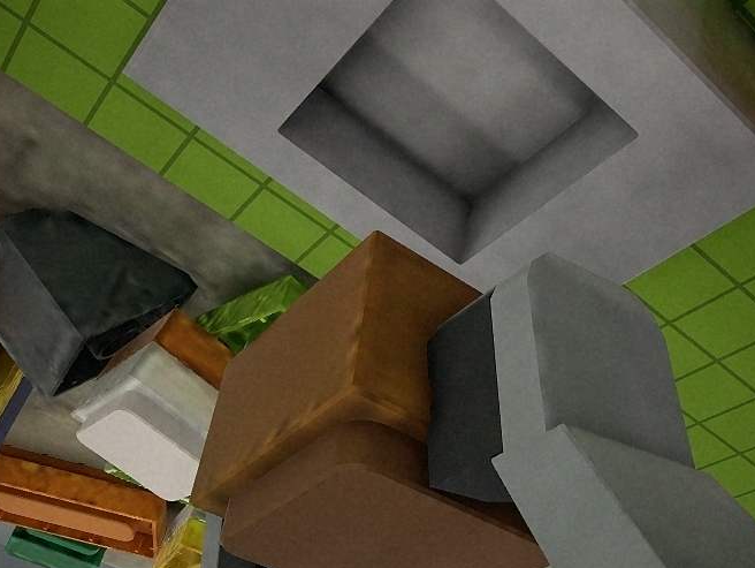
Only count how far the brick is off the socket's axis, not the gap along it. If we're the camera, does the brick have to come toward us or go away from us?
toward us
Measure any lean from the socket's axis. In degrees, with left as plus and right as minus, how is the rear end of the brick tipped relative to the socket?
-4°
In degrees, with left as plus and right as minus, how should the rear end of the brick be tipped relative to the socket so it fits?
+4°
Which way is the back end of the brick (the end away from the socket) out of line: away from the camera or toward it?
Away from the camera
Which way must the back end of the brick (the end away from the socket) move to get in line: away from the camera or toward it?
Toward it
